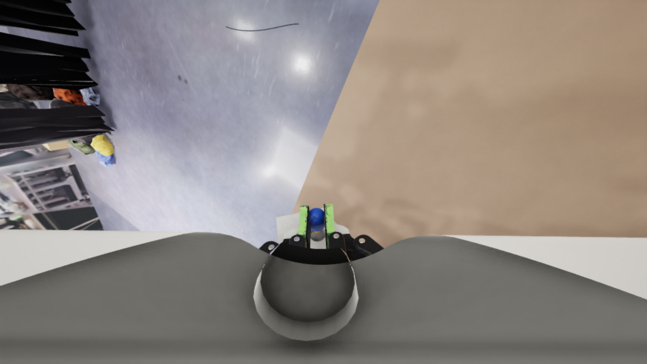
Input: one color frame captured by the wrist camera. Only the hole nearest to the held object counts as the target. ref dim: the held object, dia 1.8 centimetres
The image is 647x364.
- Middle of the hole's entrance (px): (317,232)
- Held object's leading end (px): (317,229)
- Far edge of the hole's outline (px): (317,223)
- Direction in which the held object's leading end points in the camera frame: [-0.01, 0.54, 0.84]
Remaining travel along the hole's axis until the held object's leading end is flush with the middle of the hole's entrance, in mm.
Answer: Unclear at this size: roughly 0 to 21 mm. A closer look would help.
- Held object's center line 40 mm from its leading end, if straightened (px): (317,214)
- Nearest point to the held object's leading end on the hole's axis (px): (317,231)
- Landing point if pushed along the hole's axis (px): (317,229)
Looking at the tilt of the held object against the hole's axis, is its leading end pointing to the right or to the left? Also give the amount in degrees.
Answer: Right, 1.1°
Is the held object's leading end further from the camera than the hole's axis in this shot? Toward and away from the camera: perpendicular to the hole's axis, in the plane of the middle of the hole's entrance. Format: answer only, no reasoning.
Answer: Yes
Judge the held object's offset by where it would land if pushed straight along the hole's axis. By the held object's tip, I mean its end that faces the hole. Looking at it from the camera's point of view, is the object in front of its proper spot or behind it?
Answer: behind
